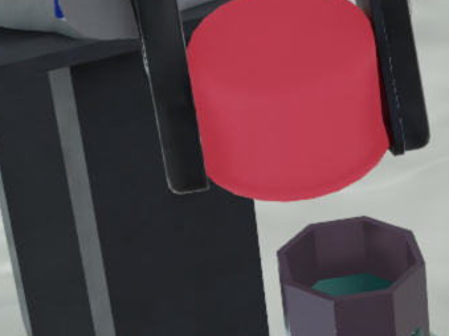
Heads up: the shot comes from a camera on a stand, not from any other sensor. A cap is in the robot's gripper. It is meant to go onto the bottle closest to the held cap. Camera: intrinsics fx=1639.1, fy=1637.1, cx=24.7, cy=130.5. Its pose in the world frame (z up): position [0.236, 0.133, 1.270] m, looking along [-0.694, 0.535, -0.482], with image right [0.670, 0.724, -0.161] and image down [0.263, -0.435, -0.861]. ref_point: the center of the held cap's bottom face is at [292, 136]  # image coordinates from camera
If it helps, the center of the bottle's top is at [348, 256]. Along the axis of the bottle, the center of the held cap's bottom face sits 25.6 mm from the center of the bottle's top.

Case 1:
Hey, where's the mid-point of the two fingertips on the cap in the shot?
[297, 164]
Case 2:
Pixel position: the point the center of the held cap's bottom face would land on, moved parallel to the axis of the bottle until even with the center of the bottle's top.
[304, 262]
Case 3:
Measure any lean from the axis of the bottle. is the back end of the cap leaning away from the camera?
no
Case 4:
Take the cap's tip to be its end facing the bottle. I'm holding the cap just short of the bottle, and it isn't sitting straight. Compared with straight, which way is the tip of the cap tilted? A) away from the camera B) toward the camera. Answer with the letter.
A
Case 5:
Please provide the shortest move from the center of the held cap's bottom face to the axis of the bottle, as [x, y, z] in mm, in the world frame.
[5.3, 5.6, 0.0]
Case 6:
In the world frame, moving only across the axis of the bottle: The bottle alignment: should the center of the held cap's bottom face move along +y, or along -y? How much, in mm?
5.6 mm +y
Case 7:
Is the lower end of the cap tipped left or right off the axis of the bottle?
Right
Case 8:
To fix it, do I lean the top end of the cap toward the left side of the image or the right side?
Right side
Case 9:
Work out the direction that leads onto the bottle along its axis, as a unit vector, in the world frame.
[0.00, 0.00, -1.00]
